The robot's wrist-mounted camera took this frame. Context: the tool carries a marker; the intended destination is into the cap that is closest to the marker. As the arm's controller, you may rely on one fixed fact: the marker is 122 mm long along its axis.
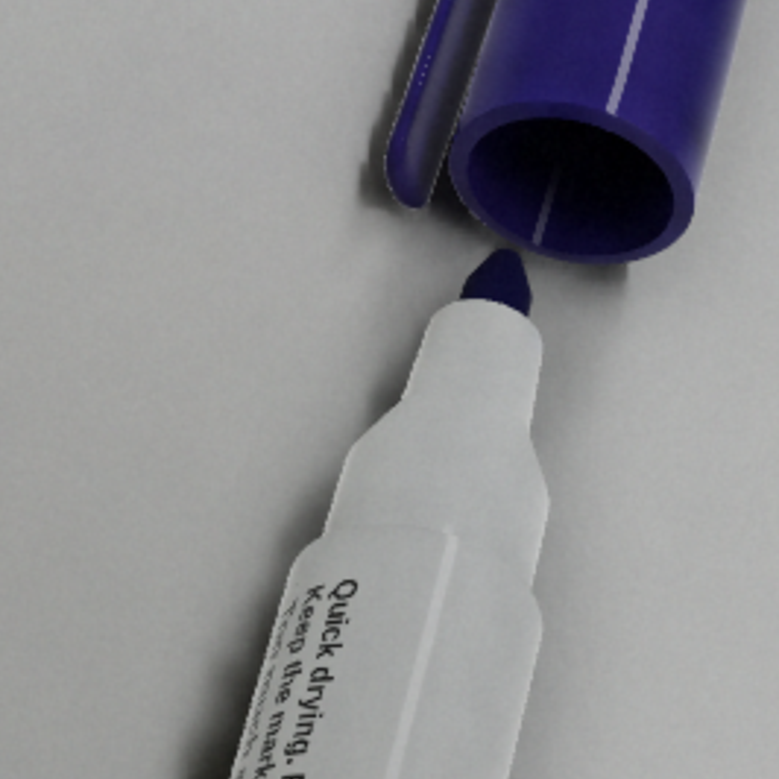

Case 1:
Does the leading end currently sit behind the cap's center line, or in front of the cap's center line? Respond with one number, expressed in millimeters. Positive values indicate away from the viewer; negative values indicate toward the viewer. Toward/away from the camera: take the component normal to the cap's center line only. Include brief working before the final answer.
Leading end at (508, 254), cap at (570, 188)
Gap along the axis ≈ 4.1 mm
Pushed straight in, it lands at (523, 201)
Its miss has a component of 24.9 px away from the viewer
Scale that way ≈ 9.78 px/mm
Offset = 24.9 / 9.78 = 2.5 mm
Answer: 2.5
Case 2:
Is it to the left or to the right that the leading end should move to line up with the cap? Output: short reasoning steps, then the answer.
Leading end at (508, 254), cap at (570, 188)
Gap along the axis ≈ 4.1 mm
Pushed straight in, it lands at (523, 201)
Its miss has a component of 41.2 px to the left
Scale that way ≈ 15.96 px/mm
Offset = 41.2 / 15.96 = 2.6 mm
Answer: right
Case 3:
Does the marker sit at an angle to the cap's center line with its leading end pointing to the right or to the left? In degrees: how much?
left, 1°
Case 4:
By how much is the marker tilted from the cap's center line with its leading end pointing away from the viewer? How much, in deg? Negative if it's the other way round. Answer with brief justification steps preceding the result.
Leading end at (508, 254)
30 mm back along its center line: (409, 629)
If it were straight, that would be at (387, 666)
The difference has a component of 36.2 px toward the viewer
At about 7.94 px/mm, that's 36.2 / 7.94 = 4.6 mm
Its tail end leans asin(4.6 / 30) = 9° that way, so its leading end points away from the viewer
Answer: 9
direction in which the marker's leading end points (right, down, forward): [0.23, -0.83, 0.50]
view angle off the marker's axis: 46°
